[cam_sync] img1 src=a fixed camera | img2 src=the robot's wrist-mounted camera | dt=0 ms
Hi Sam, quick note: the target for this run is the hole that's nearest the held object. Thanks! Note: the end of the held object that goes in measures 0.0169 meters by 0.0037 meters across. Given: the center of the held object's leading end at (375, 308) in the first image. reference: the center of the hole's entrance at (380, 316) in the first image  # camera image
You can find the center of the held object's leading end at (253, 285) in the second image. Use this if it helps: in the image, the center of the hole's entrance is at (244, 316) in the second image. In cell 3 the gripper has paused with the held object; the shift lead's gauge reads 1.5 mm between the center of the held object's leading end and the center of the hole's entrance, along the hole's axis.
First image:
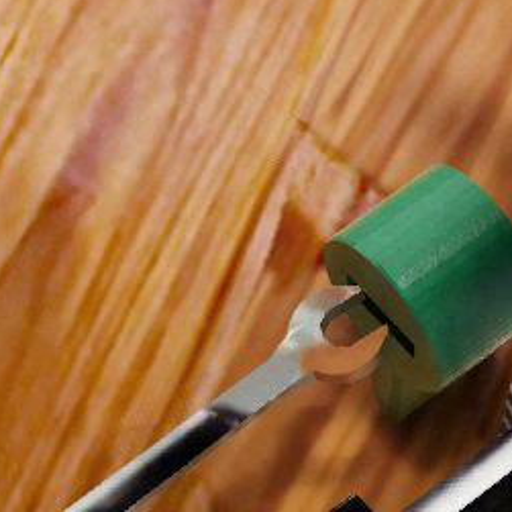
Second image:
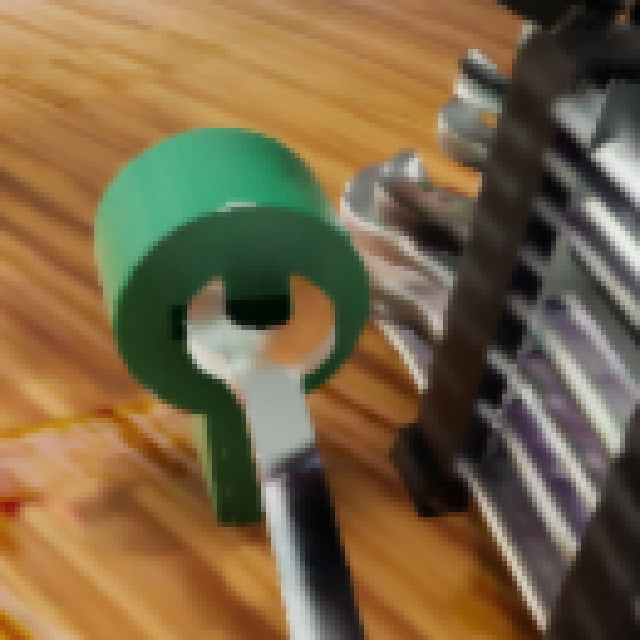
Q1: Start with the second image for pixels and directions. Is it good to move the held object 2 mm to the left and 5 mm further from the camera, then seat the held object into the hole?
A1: No. Swing the held object's back end 6.1 deg to the right and 7.2 deg nearer to the camera, pivoting on its leading end. Twist it 3.1 deg clockwise, as seen from its back end. Then make that move, and push it straight in.
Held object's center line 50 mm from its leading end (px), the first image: (140, 480)
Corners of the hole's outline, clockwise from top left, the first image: (347, 273), (414, 345), (414, 359), (347, 288)
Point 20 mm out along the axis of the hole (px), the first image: (290, 381)
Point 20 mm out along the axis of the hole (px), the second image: (278, 406)
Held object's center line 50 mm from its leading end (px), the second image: (320, 608)
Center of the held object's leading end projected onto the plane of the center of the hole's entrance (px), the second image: (250, 280)
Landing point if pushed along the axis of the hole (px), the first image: (382, 303)
